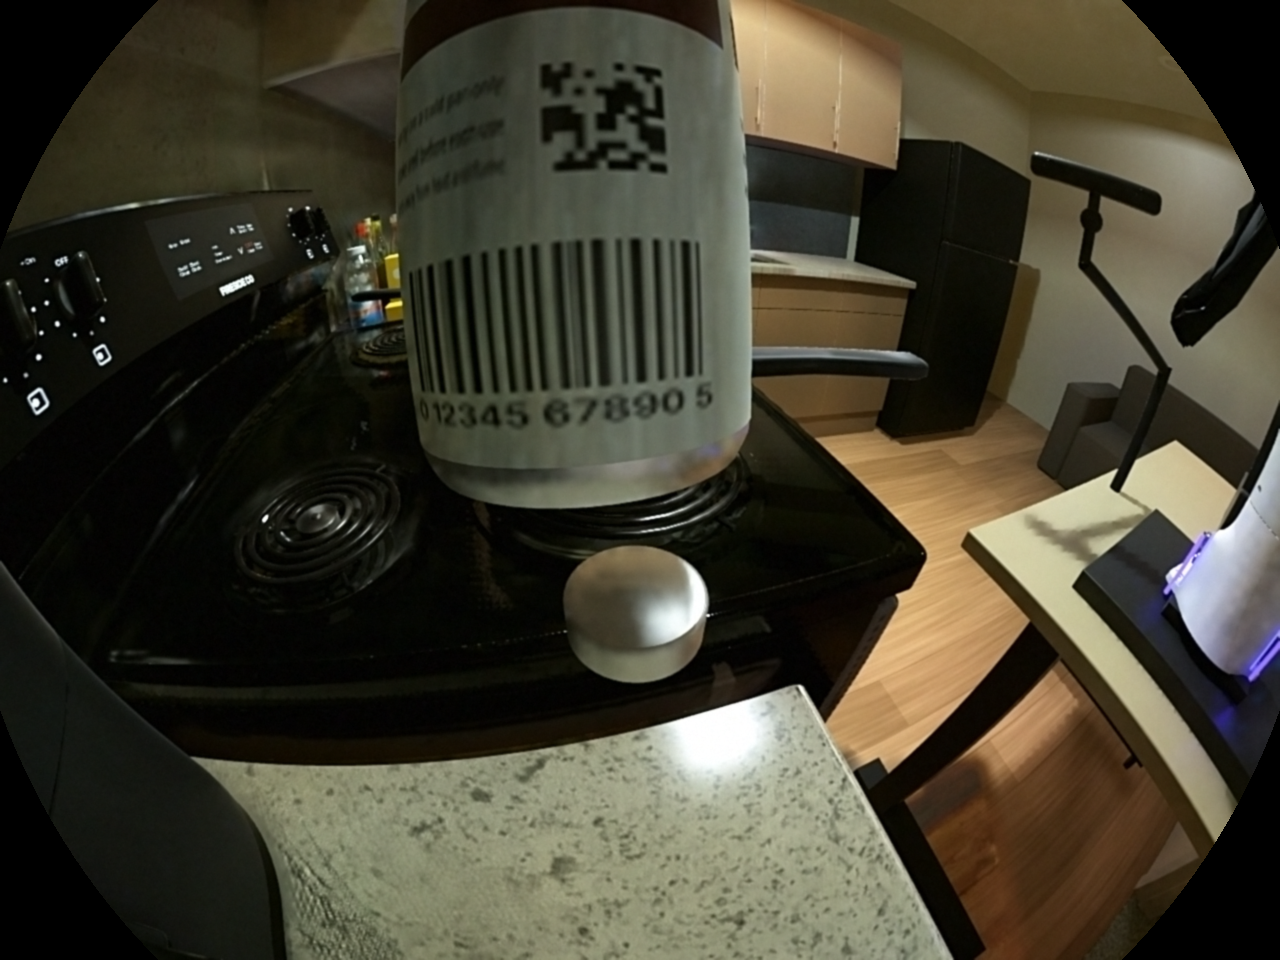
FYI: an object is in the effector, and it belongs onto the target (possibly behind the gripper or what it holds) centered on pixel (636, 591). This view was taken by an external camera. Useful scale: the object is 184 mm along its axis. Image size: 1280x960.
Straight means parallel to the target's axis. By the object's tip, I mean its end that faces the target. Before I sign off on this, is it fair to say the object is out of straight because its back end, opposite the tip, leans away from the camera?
Yes
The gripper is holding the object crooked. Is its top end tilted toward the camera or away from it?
away
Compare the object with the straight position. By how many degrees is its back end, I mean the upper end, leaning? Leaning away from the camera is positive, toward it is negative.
+13°
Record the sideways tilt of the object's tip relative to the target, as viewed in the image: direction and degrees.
Right, 3°
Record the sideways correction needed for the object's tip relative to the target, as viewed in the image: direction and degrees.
Left, 3°
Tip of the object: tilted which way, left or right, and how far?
3° to the right
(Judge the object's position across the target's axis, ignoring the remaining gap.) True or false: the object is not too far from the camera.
False
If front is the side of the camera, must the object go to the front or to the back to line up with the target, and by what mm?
To the front, 11.5 mm.
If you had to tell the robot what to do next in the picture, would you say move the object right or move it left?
I'd say move it right.
